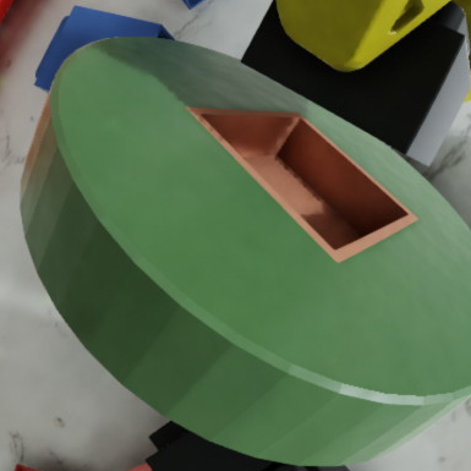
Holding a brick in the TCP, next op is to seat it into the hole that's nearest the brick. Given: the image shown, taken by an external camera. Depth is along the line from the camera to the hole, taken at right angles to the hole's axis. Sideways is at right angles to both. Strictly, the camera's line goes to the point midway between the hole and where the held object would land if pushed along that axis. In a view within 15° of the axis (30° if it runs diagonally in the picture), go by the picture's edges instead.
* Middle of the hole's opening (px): (314, 169)
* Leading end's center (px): (344, 119)
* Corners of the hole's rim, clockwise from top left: (199, 114), (300, 117), (409, 214), (334, 250)
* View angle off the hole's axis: 69°
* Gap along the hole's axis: 11 mm
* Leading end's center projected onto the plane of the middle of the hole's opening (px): (312, 167)
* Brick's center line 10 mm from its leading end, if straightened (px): (374, 73)

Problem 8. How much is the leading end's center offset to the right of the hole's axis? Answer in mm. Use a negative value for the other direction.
0

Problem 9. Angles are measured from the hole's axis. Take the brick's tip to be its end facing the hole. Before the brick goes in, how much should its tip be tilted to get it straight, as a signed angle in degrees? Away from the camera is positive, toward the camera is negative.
+14°

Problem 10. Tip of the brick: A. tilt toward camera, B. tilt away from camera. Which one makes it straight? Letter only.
B

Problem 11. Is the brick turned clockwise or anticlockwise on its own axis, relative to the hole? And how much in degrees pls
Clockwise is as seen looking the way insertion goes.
Anticlockwise, 4°

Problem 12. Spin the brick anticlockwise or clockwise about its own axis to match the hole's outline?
Clockwise

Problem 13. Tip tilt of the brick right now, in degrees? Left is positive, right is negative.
-4°

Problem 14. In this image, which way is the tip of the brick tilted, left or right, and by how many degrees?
Right, 4 degrees

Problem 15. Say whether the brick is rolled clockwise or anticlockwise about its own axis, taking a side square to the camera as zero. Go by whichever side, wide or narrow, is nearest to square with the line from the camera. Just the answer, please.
Clockwise
